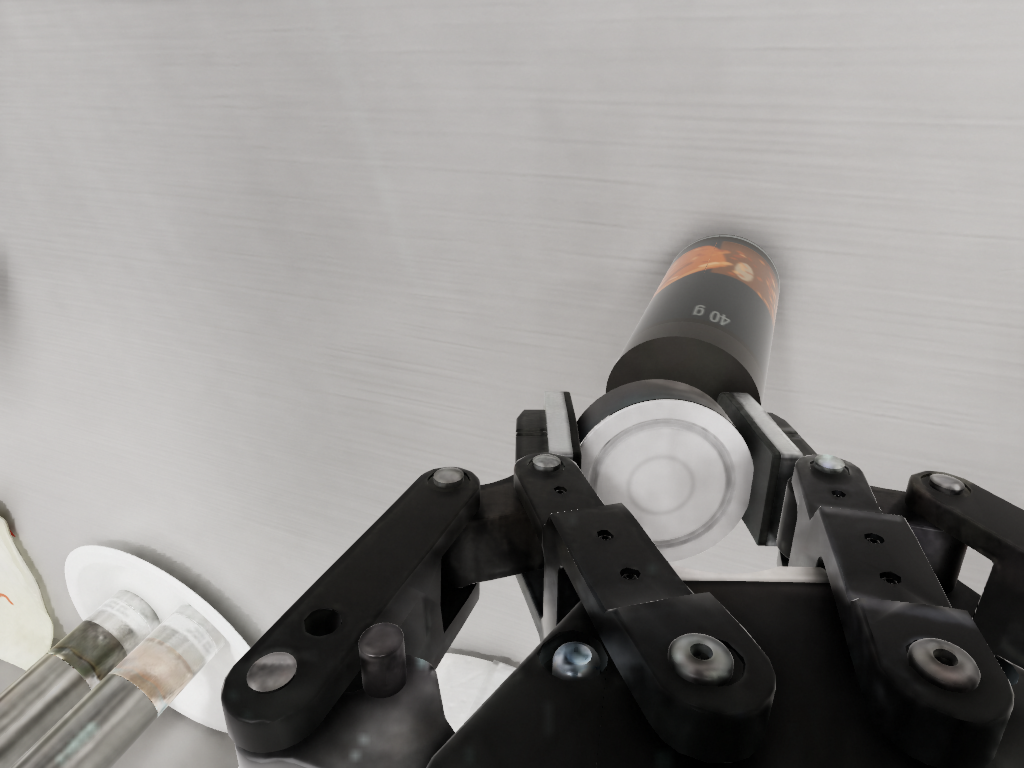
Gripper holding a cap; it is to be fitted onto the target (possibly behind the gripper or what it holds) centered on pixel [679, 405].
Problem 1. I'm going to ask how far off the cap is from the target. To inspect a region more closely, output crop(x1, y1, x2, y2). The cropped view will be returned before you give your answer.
crop(520, 220, 890, 590)
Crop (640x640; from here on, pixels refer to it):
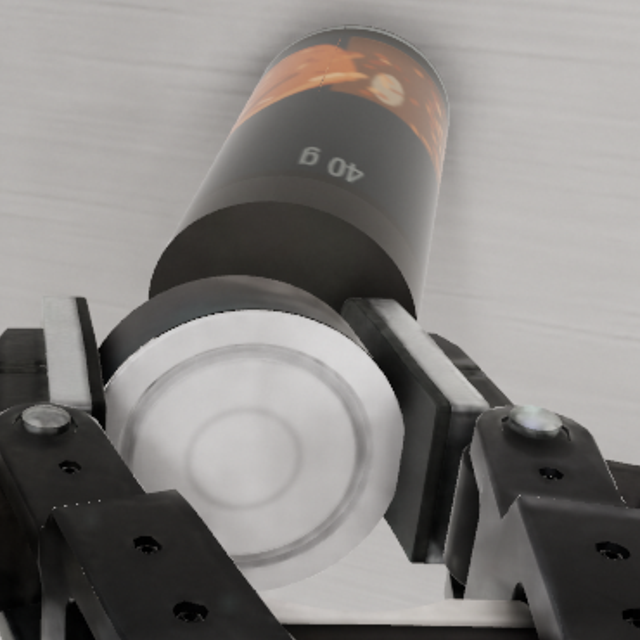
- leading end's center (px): (225, 413)
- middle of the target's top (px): (276, 321)
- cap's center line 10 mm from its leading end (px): (239, 449)
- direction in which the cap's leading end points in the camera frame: [0.02, -0.35, 0.94]
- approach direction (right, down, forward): [0.38, -0.48, 0.79]
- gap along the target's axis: 24.1 mm
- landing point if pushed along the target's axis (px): (259, 323)

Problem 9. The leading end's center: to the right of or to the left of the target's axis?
left

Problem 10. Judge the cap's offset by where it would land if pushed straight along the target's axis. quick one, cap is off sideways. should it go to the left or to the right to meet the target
to the right

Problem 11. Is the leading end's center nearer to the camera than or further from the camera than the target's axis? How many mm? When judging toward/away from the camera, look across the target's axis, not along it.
further, 1.5 mm

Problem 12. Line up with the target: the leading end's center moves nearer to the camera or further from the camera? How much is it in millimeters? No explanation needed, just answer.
nearer, 1.5 mm

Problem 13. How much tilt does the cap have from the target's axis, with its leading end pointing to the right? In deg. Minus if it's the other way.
-19

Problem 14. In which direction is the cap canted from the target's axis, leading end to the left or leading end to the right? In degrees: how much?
left, 19°

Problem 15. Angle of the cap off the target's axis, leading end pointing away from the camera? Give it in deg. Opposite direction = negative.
15
